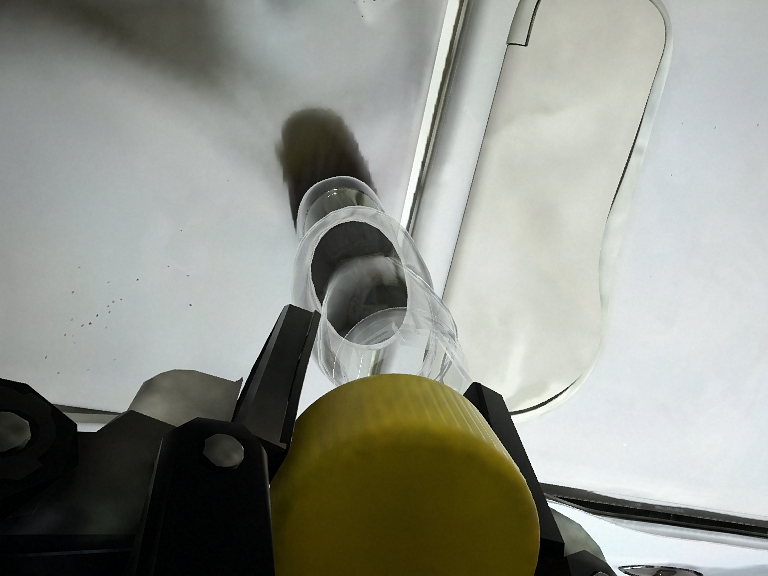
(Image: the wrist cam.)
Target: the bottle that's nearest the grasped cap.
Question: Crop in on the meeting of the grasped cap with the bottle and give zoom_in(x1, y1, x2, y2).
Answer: zoom_in(240, 136, 680, 576)
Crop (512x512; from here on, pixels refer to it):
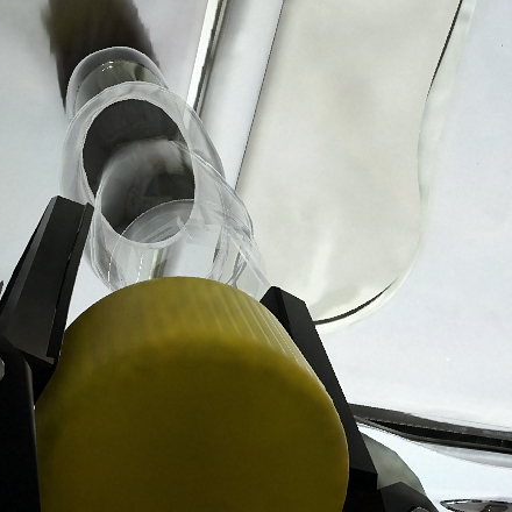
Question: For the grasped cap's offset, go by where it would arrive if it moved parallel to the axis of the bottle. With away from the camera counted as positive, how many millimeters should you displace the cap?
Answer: 4.6 mm
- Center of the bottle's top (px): (201, 310)
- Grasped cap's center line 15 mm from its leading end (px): (192, 485)
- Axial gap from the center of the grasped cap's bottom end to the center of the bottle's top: 30.5 mm
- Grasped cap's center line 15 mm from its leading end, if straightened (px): (191, 486)
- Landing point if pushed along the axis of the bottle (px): (150, 303)
